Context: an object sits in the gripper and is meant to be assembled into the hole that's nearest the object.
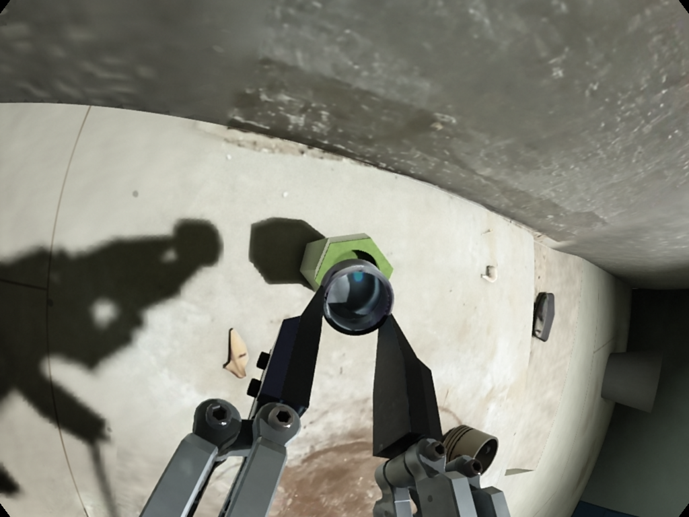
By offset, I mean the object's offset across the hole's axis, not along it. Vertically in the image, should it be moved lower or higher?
Lower
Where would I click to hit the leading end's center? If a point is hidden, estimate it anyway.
x=352, y=290
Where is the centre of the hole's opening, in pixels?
x=354, y=275
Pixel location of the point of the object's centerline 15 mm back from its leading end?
x=357, y=301
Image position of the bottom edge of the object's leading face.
x=352, y=321
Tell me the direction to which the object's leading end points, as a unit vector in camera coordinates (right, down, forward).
[-0.10, -0.18, 0.98]
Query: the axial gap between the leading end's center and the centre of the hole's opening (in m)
0.044 m
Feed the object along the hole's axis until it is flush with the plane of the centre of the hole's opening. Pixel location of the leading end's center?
x=345, y=269
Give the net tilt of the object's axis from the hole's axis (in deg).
1.6°
